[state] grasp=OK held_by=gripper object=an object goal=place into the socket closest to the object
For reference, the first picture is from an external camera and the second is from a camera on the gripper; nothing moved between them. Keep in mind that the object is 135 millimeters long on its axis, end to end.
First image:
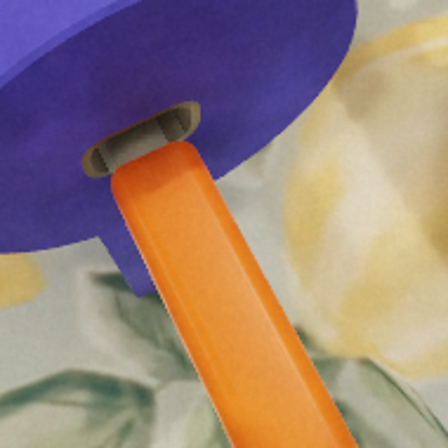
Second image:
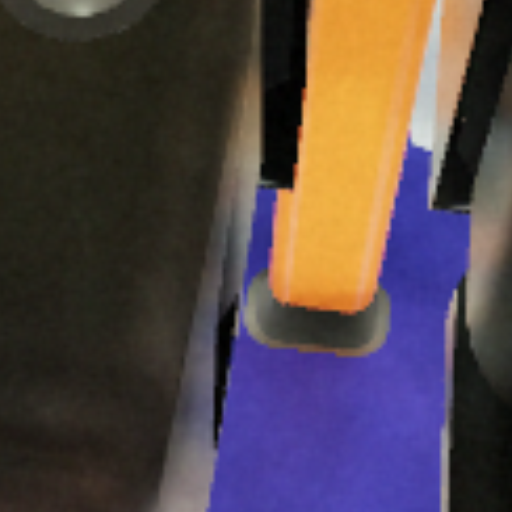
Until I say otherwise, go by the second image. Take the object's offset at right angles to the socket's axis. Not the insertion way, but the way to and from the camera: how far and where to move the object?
1.5 mm closer to the camera
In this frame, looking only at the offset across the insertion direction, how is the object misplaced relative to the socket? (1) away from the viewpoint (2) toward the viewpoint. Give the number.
1
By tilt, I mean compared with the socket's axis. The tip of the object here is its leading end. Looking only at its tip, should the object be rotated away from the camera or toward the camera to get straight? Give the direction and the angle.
Toward the camera, 4.7°
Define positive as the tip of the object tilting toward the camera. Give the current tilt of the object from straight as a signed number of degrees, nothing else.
-4.7
